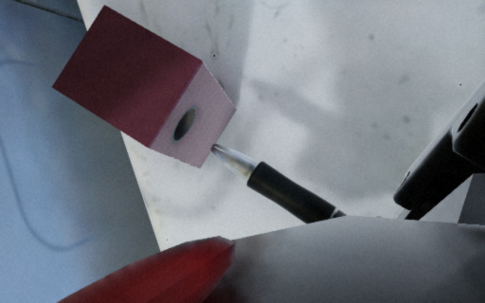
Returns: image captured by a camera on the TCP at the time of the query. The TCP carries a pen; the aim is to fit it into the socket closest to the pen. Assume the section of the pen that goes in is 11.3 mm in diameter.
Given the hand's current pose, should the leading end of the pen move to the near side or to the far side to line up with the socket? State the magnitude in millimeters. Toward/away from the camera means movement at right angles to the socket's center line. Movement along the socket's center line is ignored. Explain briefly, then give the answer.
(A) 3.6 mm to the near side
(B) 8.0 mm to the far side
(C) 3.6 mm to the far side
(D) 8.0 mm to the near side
Leading end at (212, 146), socket at (184, 124)
Gap along the axis ≈ 11.3 mm
Pushed straight in, it lands at (188, 131)
Its miss has a component of 6.6 px to the far side
Scale that way ≈ 0.83 px/mm
Offset = 6.6 / 0.83 = 8.0 mm
Answer: D

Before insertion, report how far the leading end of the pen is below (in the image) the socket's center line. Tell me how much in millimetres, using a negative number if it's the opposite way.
1.6
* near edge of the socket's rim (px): (179, 121)
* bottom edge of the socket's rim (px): (175, 140)
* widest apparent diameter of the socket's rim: 37 px
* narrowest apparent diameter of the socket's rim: 12 px
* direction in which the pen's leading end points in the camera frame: [-0.84, -0.52, 0.18]
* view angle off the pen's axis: 76 deg
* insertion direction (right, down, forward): [-0.84, -0.51, 0.19]
